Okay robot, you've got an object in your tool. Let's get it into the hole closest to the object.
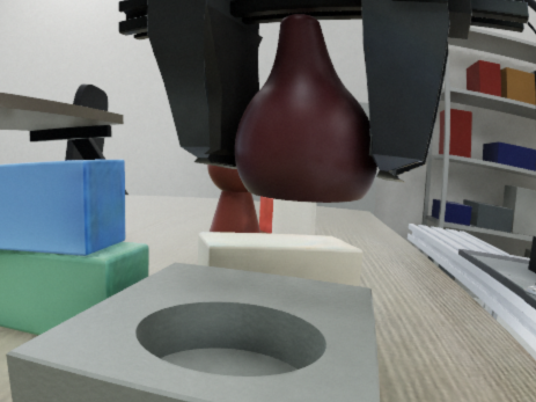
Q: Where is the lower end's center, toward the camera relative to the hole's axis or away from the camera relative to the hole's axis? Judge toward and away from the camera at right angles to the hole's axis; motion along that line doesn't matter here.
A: away

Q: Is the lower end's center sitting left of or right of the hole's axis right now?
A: right

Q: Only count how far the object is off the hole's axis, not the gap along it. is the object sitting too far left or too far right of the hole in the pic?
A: too far right

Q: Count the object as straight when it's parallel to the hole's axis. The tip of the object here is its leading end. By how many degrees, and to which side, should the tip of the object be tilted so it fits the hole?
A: 2° to the left

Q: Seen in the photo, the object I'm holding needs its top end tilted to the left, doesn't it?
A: No

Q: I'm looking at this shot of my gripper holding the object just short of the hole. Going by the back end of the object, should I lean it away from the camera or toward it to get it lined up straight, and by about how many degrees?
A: Away from the camera, 6°

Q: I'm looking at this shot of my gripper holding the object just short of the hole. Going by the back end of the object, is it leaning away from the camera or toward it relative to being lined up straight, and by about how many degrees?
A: Toward the camera, 6°

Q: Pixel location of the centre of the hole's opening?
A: [231, 331]

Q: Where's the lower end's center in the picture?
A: [306, 191]

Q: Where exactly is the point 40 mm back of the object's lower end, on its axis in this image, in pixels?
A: [299, 18]

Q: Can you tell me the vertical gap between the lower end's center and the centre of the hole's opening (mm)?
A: 28 mm

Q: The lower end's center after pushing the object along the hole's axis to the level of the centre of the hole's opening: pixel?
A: [296, 305]

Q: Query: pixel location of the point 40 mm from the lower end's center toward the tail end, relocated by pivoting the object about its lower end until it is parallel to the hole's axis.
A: [305, 22]

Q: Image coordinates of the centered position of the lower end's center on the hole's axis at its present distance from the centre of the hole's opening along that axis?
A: [239, 192]
